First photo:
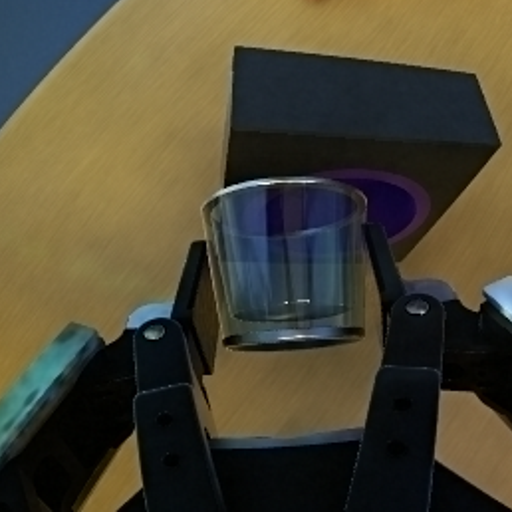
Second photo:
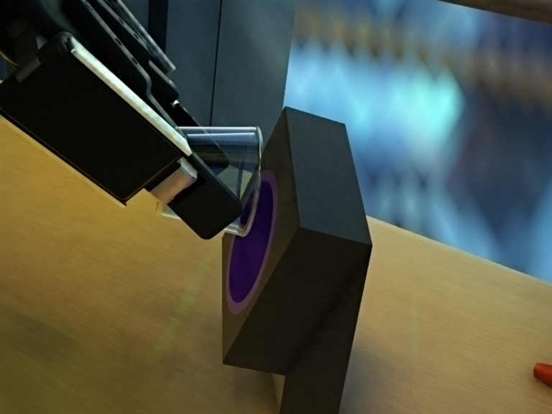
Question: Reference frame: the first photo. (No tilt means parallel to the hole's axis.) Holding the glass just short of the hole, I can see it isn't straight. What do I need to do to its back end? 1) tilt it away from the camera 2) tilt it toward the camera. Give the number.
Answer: 2
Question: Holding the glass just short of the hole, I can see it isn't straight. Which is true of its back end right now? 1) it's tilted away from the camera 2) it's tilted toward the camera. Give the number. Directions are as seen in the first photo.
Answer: 1
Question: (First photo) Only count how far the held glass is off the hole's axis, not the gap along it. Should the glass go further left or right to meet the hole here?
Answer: right
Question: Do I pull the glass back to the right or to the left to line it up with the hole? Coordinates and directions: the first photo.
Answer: right
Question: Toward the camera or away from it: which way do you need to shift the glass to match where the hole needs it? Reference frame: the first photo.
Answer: Away
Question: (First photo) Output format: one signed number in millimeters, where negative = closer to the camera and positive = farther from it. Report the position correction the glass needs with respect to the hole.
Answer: 20
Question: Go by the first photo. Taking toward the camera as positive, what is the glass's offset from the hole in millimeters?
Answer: 20 mm
